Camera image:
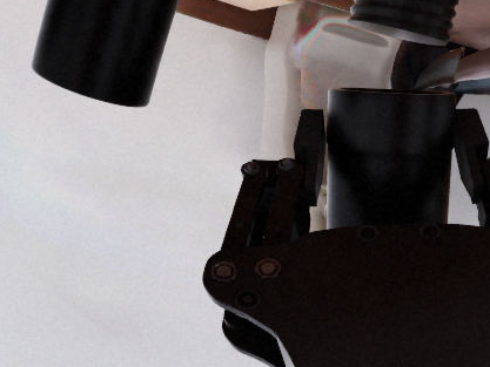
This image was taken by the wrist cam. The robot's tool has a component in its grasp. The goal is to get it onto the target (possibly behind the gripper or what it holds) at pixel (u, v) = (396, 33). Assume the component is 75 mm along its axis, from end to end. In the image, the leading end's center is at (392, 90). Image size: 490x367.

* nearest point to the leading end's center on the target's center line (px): (383, 89)
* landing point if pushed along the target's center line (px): (405, 36)
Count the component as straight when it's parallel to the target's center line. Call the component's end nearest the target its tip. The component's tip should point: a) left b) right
b
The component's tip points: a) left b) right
a
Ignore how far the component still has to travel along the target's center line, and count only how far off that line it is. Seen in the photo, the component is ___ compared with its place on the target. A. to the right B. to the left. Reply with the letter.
A
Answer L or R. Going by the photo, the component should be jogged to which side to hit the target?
L
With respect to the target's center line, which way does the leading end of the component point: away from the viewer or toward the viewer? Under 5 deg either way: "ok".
ok
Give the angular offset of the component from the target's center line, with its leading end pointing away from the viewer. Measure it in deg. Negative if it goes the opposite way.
-1
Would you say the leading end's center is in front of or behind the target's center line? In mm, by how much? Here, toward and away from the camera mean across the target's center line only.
Can't tell exactly from this view: somewhere between 2.0 mm in front and 16.0 mm behind. A closer look or another angle would help.
